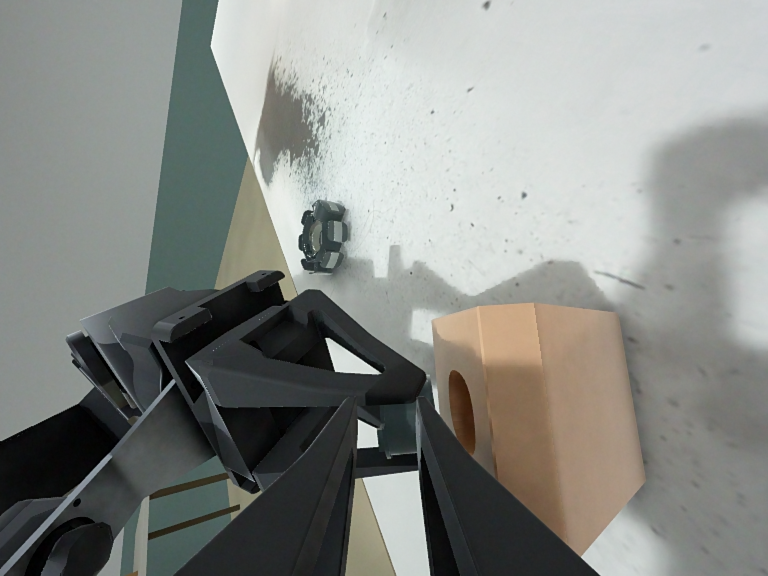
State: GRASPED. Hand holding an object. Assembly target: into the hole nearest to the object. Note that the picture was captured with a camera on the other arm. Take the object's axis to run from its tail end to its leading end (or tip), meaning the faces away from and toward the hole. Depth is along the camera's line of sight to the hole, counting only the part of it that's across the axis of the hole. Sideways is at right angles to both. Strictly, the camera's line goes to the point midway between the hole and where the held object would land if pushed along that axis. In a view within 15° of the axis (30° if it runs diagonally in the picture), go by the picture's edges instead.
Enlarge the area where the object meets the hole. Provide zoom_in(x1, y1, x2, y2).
zoom_in(360, 330, 510, 480)
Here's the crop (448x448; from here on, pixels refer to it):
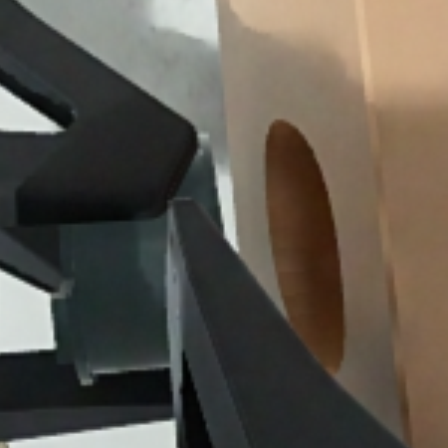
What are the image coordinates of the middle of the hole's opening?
[299, 238]
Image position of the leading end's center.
[224, 243]
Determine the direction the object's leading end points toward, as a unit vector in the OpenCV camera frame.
[0.99, -0.14, -0.09]
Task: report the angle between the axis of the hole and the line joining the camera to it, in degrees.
76°
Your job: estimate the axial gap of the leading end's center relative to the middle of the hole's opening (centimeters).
0.82 cm
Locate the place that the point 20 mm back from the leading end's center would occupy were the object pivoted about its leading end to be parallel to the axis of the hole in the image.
[78, 254]
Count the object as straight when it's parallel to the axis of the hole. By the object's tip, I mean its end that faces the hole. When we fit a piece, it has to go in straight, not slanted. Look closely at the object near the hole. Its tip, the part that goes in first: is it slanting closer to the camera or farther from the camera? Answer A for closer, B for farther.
A
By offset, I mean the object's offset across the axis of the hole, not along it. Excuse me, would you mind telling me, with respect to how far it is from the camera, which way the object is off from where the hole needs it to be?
Too far from the camera
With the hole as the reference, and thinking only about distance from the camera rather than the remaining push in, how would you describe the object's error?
Further from the camera than the target
